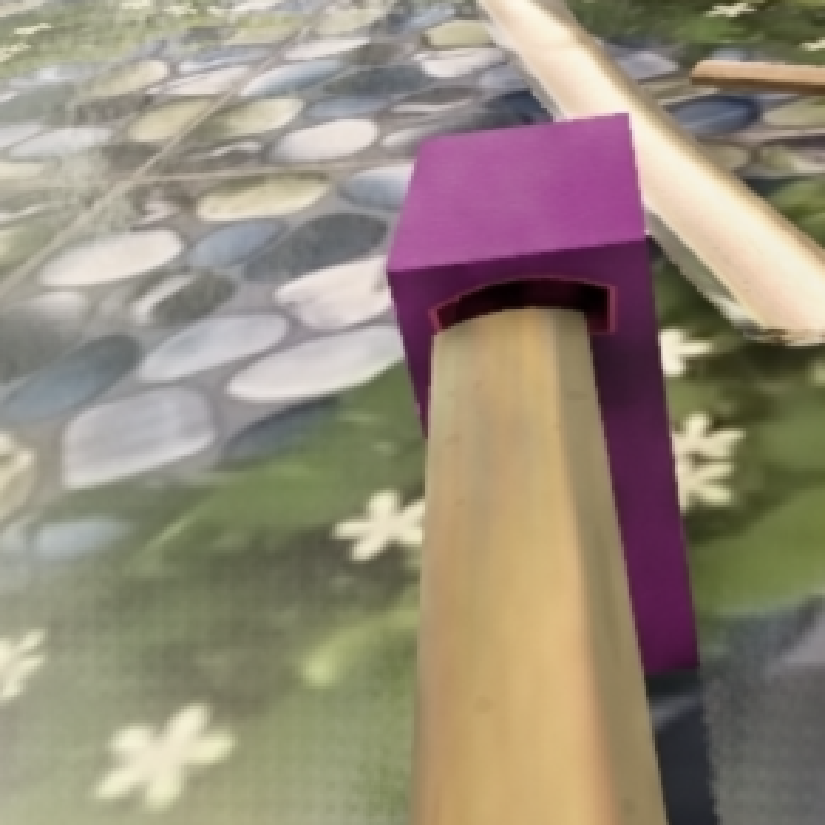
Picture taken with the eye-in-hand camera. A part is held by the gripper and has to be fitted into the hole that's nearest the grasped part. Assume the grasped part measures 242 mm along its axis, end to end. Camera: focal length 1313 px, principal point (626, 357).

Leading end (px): (510, 330)
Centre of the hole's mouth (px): (524, 310)
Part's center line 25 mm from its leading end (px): (515, 422)
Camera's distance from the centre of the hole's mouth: 19.2 cm
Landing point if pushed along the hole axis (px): (510, 324)
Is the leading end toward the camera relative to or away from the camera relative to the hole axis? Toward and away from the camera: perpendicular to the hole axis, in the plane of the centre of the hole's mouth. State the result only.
Away
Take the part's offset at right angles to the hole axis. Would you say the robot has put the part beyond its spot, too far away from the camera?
Yes
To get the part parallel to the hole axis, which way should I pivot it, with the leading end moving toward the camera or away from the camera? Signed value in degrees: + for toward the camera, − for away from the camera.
0
